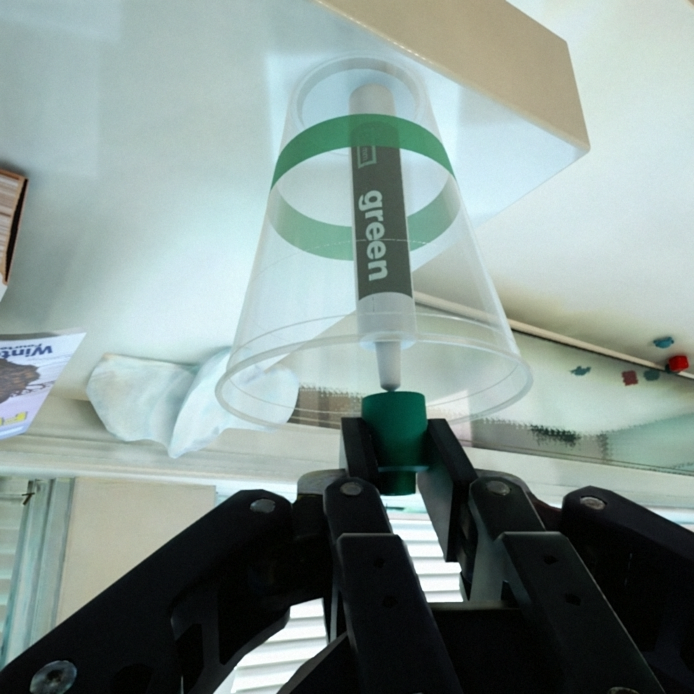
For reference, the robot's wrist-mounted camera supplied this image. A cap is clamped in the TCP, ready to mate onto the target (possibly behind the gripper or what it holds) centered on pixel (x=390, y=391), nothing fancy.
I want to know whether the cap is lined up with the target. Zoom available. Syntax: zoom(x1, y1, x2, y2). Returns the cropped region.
zoom(300, 360, 450, 510)
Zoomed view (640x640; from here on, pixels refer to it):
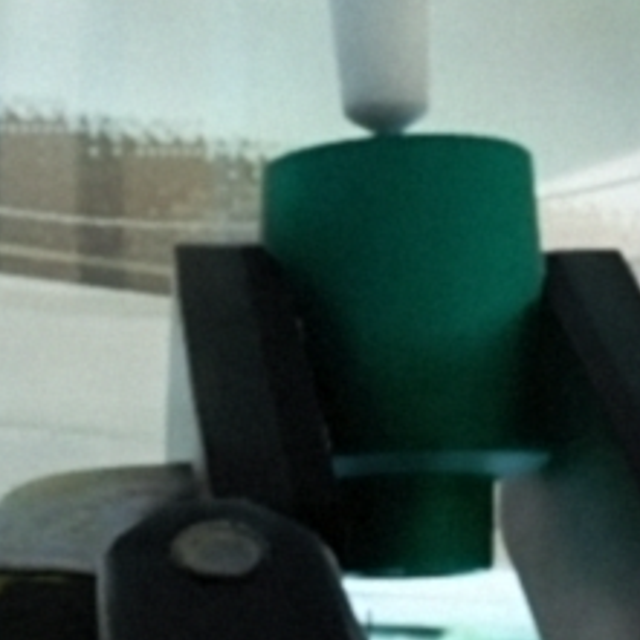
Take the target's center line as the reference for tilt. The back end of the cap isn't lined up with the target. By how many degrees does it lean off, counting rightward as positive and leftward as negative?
-2°
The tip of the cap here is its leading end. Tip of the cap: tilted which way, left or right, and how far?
2° to the right
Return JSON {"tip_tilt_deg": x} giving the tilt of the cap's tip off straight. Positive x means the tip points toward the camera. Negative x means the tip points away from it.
{"tip_tilt_deg": 4}
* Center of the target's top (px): (387, 133)
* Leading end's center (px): (394, 157)
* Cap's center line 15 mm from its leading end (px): (403, 383)
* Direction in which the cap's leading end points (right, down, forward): [-0.01, -0.95, 0.31]
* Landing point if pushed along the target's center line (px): (392, 125)
